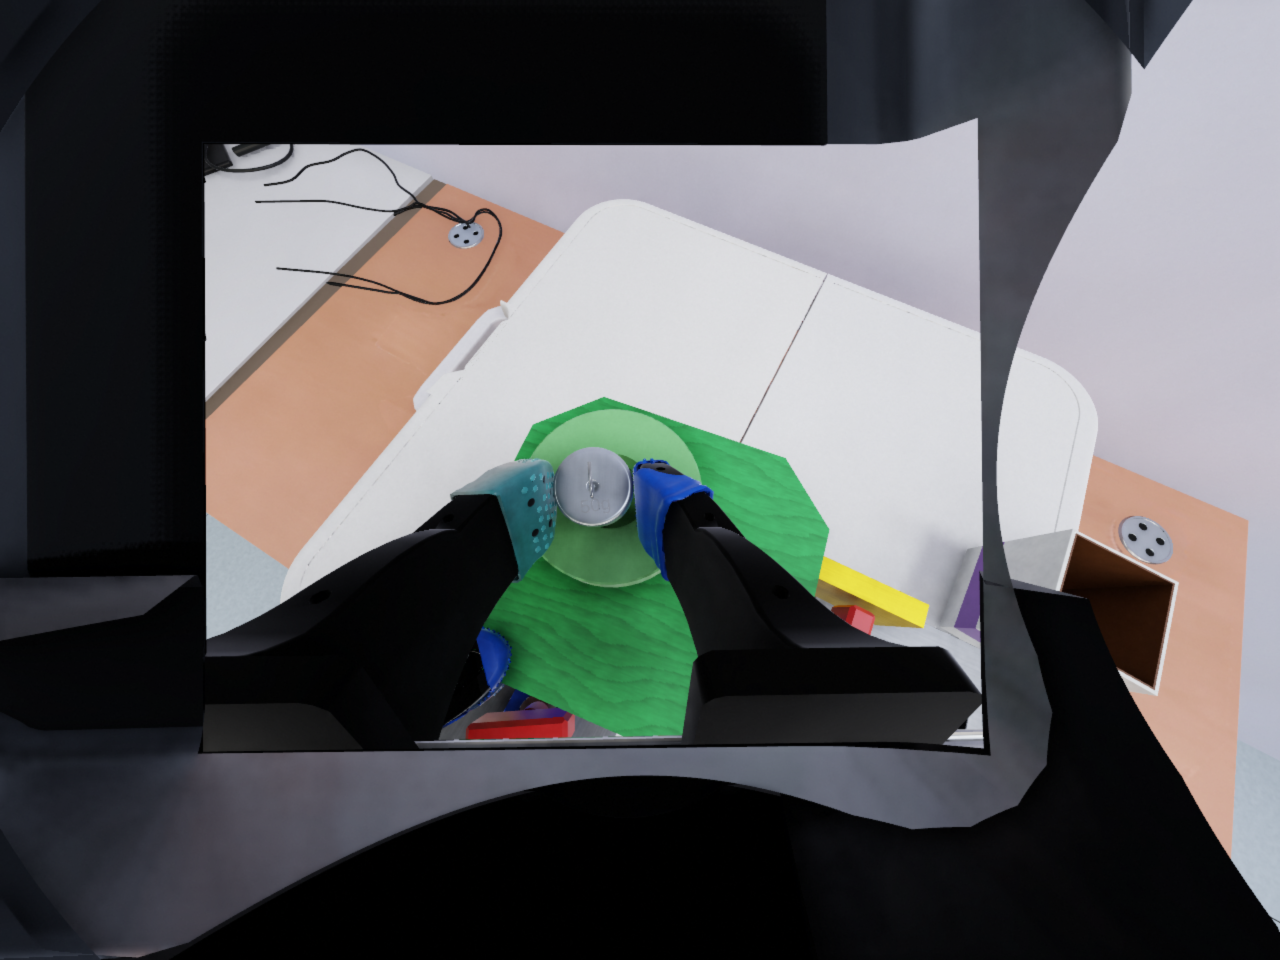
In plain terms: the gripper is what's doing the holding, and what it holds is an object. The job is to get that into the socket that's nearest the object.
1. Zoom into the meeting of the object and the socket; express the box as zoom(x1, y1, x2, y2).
zoom(520, 390, 710, 580)
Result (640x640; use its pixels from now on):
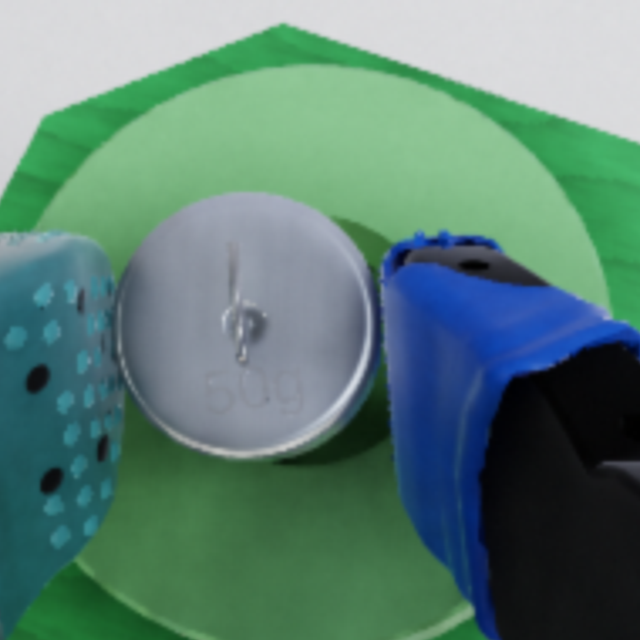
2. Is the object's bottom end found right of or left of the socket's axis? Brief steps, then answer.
Leading end at (261, 339), socket at (306, 336)
Gap along the axis ≈ 10.3 mm
Pushed straight in, it lands at (271, 367)
Its miss has a component of 41.9 px left
Scale that way ≈ 9.17 px/mm
Offset = 41.9 / 9.17 = 4.6 mm
So: left
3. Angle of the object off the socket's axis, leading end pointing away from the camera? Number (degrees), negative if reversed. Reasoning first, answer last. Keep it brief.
Leading end at (261, 339)
20 mm back along its center line: (238, 317)
If it were straight, that would be at (235, 271)
The difference has a component of 43.1 px towards the camera
At about 10.82 px/mm, that's 43.1 / 10.82 = 4.0 mm
Its tail end leans asin(4.0 / 20) = 12° that way, so its leading end points away from the camera
So: 12
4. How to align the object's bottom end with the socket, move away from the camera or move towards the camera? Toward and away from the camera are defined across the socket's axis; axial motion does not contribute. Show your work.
Leading end at (261, 339), socket at (306, 336)
Gap along the axis ≈ 10.3 mm
Pushed straight in, it lands at (271, 367)
Its miss has a component of 19.0 px towards the camera
Scale that way ≈ 8.71 px/mm
Offset = 19.0 / 8.71 = 2.2 mm
So: away
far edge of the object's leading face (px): (224, 226)
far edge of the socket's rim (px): (268, 220)
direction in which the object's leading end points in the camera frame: [-0.01, 0.12, 0.99]
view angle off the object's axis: 8°
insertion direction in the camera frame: [0.01, 0.32, 0.95]
